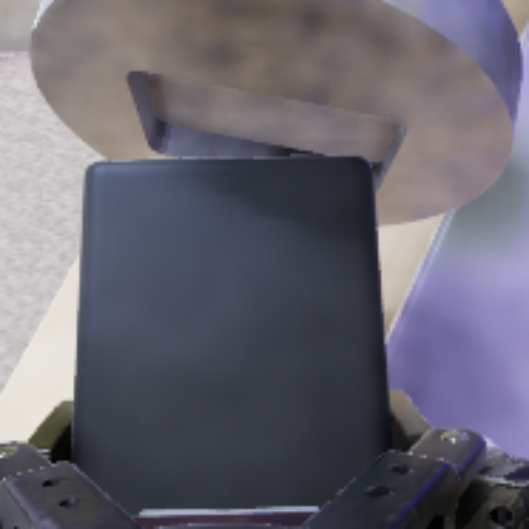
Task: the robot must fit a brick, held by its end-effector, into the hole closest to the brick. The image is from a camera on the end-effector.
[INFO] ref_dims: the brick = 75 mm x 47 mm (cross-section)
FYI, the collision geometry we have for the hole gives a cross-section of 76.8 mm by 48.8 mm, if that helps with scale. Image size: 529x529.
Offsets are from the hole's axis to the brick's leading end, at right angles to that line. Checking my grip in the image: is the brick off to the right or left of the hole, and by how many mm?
Left, 6 mm

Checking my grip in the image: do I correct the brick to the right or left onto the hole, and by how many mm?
Right, 6 mm

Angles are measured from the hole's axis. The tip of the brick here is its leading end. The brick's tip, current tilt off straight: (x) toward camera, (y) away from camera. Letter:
y

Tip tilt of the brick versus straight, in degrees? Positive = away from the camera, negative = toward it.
+4°

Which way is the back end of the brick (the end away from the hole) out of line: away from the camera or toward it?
Toward it

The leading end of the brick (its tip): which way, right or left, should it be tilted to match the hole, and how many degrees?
Right, 13°

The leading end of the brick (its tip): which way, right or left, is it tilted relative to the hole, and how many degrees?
Left, 13°

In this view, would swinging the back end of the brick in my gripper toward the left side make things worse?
No
